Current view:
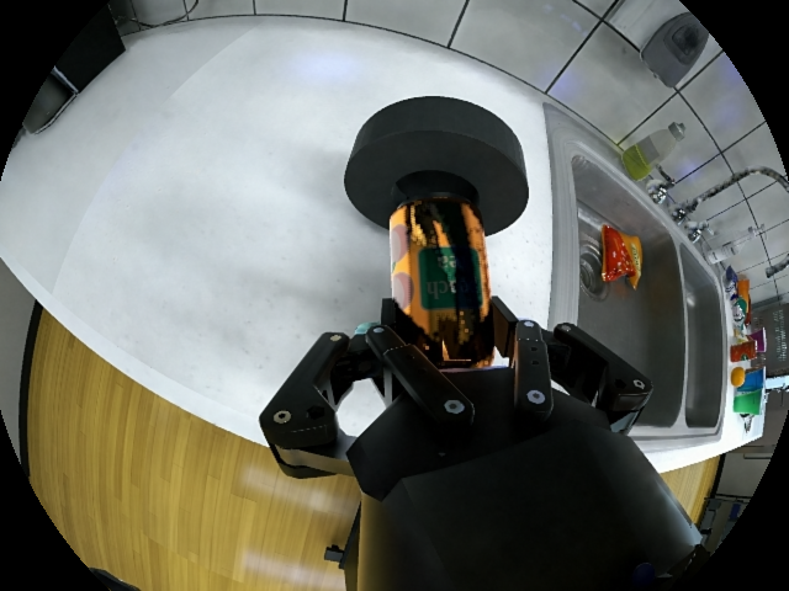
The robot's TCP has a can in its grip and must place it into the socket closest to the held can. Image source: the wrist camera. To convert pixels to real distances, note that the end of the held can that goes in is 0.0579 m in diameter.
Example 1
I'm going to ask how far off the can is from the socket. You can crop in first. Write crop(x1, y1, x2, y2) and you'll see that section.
crop(270, 70, 590, 390)
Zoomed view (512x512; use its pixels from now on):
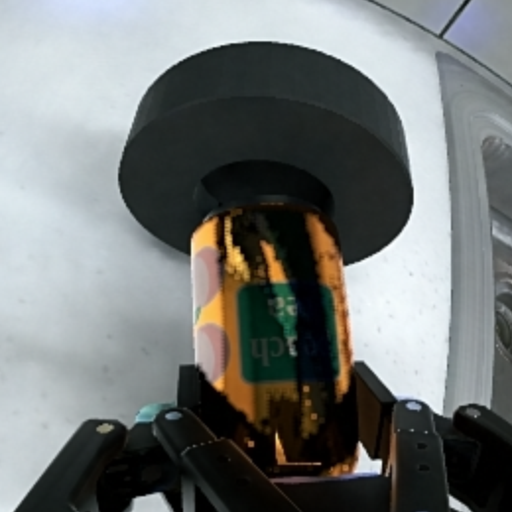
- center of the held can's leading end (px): [263, 223]
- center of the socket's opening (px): [264, 206]
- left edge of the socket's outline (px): [194, 200]
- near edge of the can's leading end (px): [267, 193]
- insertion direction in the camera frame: [0.14, -0.95, 0.27]
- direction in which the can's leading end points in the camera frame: [-0.04, -0.99, 0.16]
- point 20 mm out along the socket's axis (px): [260, 247]
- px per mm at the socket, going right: 2.4
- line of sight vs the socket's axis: 54.0°
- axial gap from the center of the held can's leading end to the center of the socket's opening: 10.4 mm
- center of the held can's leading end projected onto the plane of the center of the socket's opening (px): [265, 202]
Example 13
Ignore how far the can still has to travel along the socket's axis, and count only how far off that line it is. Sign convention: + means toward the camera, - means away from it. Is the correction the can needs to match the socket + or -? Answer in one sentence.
The correction is -.
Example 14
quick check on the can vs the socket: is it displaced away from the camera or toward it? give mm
toward the camera, 2.8 mm
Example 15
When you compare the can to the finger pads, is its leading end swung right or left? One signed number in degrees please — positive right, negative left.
-1.0
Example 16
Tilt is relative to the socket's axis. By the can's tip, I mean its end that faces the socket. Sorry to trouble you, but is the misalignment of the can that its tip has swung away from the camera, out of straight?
No
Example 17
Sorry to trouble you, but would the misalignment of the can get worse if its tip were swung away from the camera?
No
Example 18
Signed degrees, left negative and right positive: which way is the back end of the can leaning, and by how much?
+9.5°
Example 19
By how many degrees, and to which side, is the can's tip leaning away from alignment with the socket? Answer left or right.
9.5 degrees, left
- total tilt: 12.2°
